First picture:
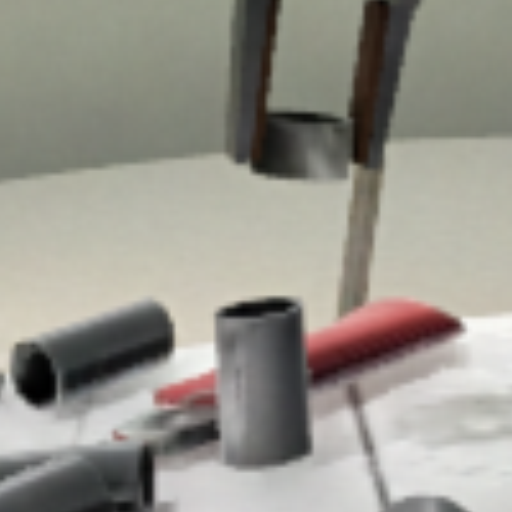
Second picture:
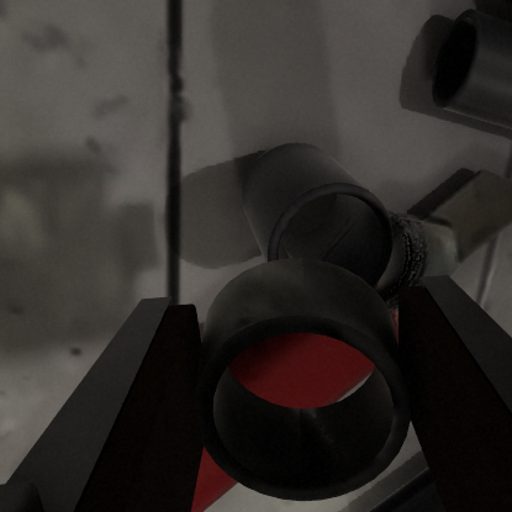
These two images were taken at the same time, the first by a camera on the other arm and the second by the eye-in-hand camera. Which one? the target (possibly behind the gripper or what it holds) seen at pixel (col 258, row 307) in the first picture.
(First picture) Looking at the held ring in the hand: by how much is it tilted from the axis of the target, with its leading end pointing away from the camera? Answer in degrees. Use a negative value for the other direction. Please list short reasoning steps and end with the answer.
If it were straight, the held ring would be seen about 81° from end-on
It's seen about 84° from end-on
Its rear end leans 84 - 81 = 3° further from the camera, so its leading end points nearer to the camera
Final answer: -3

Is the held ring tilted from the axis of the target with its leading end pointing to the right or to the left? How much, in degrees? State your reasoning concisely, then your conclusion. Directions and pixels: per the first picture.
Leading end at (299, 176)
10 mm back along its center line: (303, 141)
If it were straight, that would be at (296, 141)
The difference has a component of 6.6 px to the right
At about 3.78 px/mm, that's 6.6 / 3.78 = 1.7 mm
Its rear end leans asin(1.7 / 10) = 10° that way, so its leading end points to the left
Final answer: Left, 10 deg

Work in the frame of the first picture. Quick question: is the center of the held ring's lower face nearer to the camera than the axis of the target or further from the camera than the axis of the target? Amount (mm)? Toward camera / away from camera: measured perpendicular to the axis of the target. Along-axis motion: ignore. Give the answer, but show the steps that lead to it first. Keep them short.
The first picture: leading end at (299, 176), target at (258, 307)
The second picture: leading end at (300, 341), target at (332, 249)
Let g be the gap along the axis, d the offset away from the first picture's camera, and s the offset to the right in the first picture
s ≈ 13.9 mm
In the first picture it looks 36.1 mm out along the axis: 0.97 g + 0.24 d = 36.1
In the second picture it looks -11.4 mm across the axis (right is positive): -0.7 d - 0.71 s = -11.4
Solving: g = 36.7 mm, d = 2.2 mm
Final answer: Further, 2.2 mm

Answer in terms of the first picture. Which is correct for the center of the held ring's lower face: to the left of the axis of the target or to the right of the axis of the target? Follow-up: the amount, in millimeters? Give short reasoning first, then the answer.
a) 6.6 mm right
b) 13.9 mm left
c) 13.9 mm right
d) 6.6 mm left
Leading end at (299, 176), target at (258, 307)
Gap along the axis ≈ 36.7 mm
Pushed straight on, it lands at (308, 300)
Its miss has a component of 50.5 px to the right
Scale that way ≈ 3.63 px/mm
Offset = 50.5 / 3.63 = 13.9 mm
Final answer: c
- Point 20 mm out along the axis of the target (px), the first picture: (252, 240)
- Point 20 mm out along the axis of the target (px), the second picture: (362, 287)
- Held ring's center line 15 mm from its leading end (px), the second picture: (304, 400)
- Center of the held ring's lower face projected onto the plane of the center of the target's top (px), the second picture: (259, 256)

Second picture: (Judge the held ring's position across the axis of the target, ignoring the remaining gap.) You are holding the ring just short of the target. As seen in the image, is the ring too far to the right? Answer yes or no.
No
